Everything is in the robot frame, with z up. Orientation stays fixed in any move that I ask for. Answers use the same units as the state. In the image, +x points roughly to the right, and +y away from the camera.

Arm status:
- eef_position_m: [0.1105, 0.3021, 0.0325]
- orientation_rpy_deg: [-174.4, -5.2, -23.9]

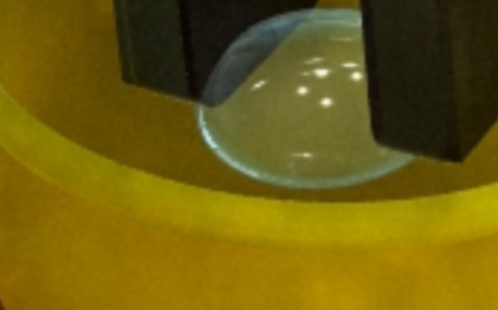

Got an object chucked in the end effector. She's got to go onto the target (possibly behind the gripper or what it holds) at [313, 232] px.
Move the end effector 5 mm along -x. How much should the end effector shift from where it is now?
[-0.0050, 0.0000, 0.0000]

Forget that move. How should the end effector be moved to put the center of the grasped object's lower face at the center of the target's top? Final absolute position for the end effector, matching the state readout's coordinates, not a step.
[0.1100, 0.3014, 0.0228]
